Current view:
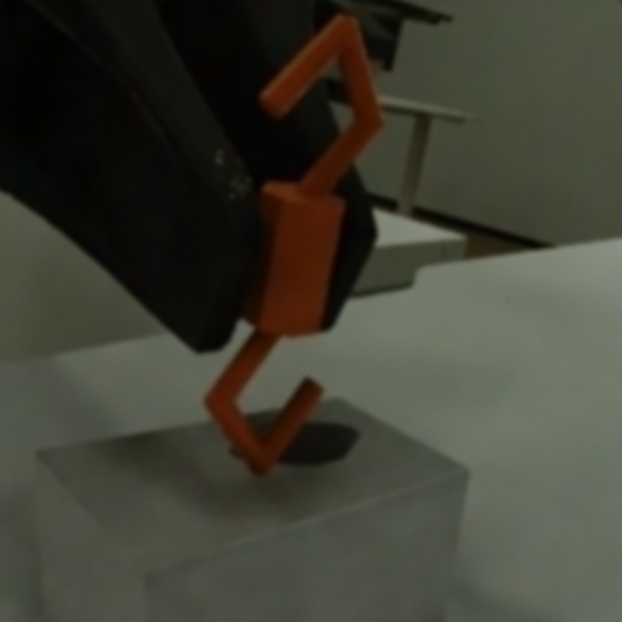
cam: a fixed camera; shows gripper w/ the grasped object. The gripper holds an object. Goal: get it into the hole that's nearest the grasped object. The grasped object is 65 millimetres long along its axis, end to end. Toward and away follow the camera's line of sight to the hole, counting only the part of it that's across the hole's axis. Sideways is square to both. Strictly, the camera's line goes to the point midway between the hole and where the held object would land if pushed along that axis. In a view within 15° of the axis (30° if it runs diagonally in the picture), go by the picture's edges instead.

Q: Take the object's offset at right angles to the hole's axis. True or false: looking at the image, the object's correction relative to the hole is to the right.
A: True
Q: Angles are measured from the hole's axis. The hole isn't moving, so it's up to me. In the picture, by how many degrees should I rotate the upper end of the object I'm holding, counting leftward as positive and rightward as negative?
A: 2°
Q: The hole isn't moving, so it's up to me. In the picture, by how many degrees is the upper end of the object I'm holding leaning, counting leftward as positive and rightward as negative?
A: -2°
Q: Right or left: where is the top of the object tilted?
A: right
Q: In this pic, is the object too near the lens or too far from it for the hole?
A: Too near
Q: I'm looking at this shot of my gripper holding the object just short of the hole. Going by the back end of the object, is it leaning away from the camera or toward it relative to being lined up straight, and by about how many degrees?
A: Toward the camera, 3°
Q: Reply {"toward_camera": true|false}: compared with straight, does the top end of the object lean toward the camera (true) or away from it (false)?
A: {"toward_camera": true}
